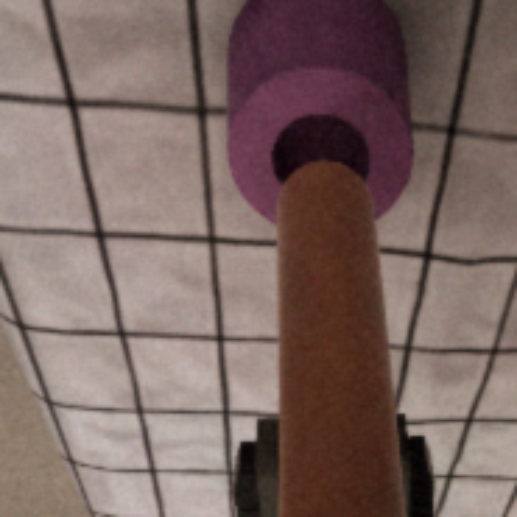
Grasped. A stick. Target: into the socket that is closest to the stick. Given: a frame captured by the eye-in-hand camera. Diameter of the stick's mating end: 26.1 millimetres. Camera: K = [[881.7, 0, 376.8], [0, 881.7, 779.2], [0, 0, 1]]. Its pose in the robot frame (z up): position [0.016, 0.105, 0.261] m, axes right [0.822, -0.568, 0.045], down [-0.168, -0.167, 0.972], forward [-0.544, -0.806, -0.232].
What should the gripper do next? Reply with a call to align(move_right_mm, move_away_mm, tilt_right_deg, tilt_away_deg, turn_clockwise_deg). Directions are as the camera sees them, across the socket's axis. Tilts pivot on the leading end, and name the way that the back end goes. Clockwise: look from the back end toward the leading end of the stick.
align(-0.7, 8.6, 0, 15, 0)
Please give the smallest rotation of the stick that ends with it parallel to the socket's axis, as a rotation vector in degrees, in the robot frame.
[12, -9, 0]
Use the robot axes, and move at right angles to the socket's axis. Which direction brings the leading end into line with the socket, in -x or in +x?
-x
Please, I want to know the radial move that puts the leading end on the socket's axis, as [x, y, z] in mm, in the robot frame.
[-5.6, -6.5, 0.0]
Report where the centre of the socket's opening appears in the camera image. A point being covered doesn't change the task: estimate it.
(321, 161)
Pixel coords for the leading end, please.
(325, 210)
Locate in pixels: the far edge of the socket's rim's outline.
(322, 204)
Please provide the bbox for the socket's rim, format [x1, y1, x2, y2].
[271, 114, 370, 204]
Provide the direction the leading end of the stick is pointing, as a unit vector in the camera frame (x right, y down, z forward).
[-0.05, -0.88, 0.48]
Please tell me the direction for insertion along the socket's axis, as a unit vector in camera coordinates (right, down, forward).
[-0.04, -0.97, 0.23]
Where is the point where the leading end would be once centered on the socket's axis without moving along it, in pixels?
(324, 237)
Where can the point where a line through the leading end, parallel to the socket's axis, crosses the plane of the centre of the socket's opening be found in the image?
(322, 132)
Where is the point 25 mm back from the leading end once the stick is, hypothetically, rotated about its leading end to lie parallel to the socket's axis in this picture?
(328, 289)
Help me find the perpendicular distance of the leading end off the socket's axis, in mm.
9
